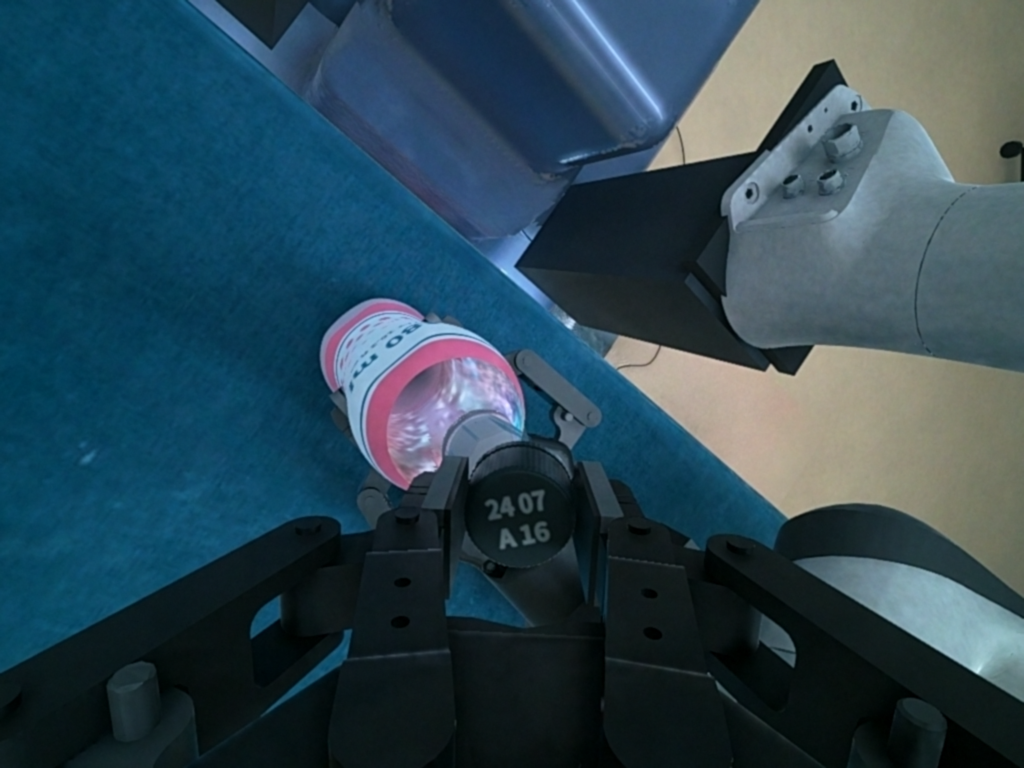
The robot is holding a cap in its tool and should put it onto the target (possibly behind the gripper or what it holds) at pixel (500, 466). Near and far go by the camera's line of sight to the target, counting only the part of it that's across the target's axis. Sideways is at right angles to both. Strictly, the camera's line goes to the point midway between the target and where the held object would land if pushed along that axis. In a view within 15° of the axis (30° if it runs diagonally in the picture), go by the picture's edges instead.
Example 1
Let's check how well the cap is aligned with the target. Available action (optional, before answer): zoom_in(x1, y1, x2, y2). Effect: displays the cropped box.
zoom_in(400, 370, 590, 560)
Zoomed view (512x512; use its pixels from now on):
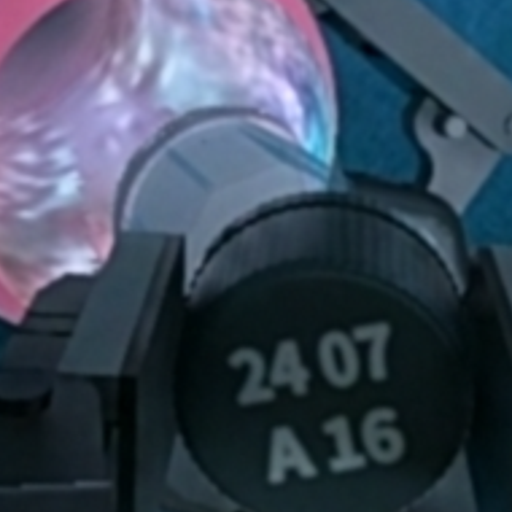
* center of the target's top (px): (270, 260)
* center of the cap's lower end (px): (323, 321)
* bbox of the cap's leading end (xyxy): [183, 189, 464, 446]
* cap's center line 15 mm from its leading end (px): (322, 387)
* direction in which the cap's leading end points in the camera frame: [0.02, -0.25, 0.97]
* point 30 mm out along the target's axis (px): (397, 376)
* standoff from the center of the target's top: 7.3 mm
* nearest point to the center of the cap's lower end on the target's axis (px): (297, 285)
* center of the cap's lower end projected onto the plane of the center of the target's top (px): (295, 295)
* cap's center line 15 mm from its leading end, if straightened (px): (387, 380)
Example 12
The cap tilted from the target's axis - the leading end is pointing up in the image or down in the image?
up
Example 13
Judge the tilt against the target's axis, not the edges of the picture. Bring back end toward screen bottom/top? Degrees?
Toward screen top, 19°
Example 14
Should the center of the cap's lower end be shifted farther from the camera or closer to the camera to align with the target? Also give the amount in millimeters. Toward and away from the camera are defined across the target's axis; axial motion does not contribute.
closer, 5.8 mm
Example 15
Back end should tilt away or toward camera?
away
